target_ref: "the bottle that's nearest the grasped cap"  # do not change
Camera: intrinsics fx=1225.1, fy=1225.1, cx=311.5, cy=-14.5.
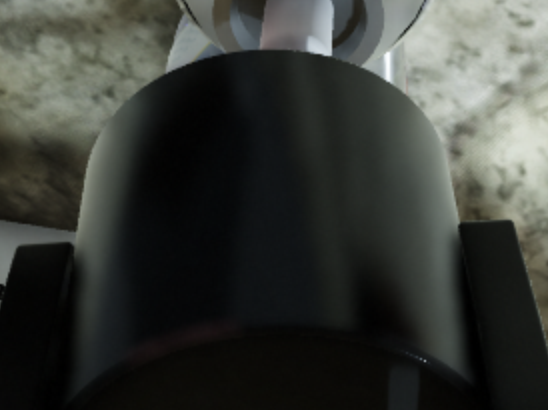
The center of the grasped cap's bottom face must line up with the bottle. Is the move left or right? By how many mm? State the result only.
right, 2.0 mm
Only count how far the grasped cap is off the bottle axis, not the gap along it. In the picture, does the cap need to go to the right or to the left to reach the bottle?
It needs to go to the right.
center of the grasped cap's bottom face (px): [268, 193]
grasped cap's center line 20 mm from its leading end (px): [270, 301]
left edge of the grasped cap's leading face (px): [85, 186]
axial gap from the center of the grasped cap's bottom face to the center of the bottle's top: 31.5 mm
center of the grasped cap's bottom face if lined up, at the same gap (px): [282, 196]
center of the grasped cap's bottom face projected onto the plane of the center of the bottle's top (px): [281, 63]
